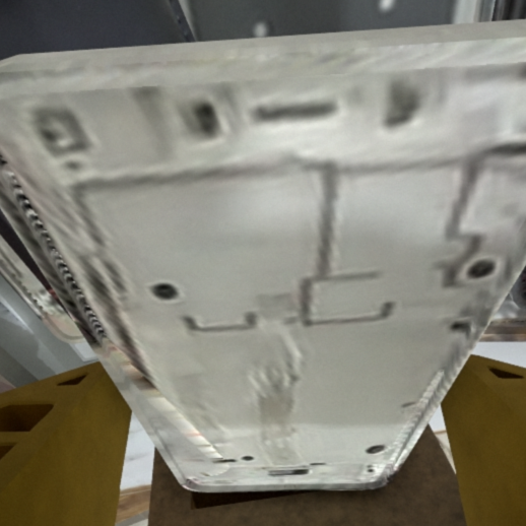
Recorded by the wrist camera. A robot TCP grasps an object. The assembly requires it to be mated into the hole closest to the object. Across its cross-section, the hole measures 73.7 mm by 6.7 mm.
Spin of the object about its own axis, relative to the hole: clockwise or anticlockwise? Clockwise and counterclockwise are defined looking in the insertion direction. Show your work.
Across its leading end, its midline runs from [196, 485] to [374, 482]
Matched to the hole, that would run from [196, 497] to [371, 470]
So it's rolled about 7° clockwise
=> clockwise
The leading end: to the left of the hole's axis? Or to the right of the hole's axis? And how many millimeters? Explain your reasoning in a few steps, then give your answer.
Leading end at [284, 483], hole at [291, 485]
Gap along the axis ≈ 1.4 mm
Pushed straight in, it lands at [284, 485]
Its miss has a component of 7.1 px to the left
Scale that way ≈ 2.76 px/mm
Offset = 7.1 / 2.76 = 2.6 mm
=> 2.6 mm left
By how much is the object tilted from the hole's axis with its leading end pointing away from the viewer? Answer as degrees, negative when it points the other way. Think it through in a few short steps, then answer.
Leading end at [284, 483]
50 mm back along its center line: [283, 426]
If it were straight, that would be at [280, 392]
The difference has a component of 31.5 px toward the viewer
At about 2.95 px/mm, that's 31.5 / 2.95 = 10.7 mm
Its rear end leans asin(10.7 / 50) = 12° that way, so its leading end points away from the viewer
=> 12
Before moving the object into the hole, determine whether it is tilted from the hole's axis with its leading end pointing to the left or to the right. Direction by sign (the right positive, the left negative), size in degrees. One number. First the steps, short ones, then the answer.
Leading end at [284, 483]
50 mm back along its center line: [283, 426]
If it were straight, that would be at [280, 392]
The difference has a component of 2.0 px to the right
At about 3.59 px/mm, that's 2.0 / 3.59 = 0.6 mm
Its rear end leans asin(0.6 / 50) = 1° that way, so its leading end points to the left
=> -1
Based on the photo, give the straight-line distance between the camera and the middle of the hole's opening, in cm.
16.5 cm
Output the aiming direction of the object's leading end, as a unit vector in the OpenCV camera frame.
[0.06, 0.65, 0.76]
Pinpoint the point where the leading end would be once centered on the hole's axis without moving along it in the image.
[291, 483]
